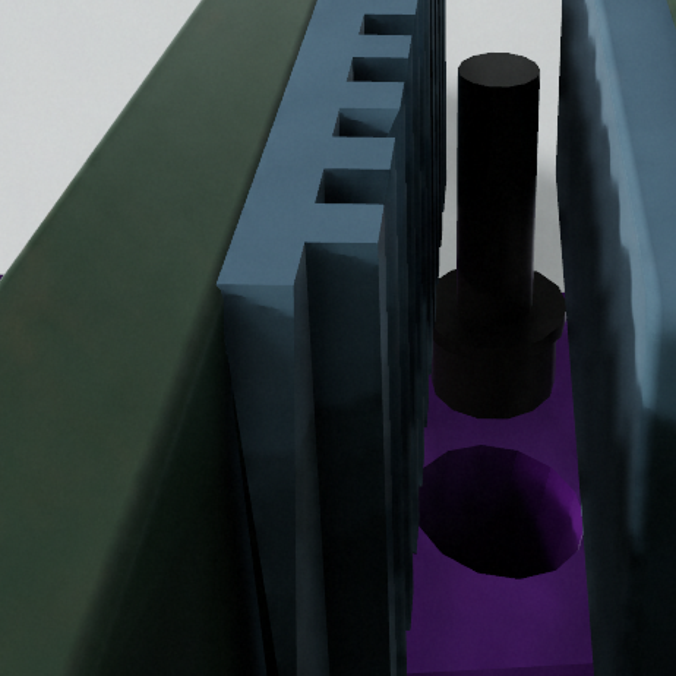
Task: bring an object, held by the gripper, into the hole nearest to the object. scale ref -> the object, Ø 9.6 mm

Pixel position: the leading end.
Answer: (492, 377)

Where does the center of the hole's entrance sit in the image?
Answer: (499, 507)

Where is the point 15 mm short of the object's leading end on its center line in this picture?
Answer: (496, 184)

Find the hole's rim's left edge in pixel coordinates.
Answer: (414, 484)

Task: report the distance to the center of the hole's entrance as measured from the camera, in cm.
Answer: 9.9 cm

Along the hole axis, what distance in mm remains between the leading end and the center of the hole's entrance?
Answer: 14 mm

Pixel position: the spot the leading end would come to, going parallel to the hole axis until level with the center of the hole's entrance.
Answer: (455, 529)

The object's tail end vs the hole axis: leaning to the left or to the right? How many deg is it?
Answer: 10° left

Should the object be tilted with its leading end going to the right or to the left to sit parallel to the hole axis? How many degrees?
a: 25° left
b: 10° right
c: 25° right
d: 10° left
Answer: d

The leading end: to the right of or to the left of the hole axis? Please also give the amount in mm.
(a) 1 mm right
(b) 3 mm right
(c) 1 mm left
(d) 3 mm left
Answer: d

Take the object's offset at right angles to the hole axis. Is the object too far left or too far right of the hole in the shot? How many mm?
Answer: Left, 3 mm

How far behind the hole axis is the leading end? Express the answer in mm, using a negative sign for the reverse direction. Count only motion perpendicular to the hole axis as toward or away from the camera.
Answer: -3

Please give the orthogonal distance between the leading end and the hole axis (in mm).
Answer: 4
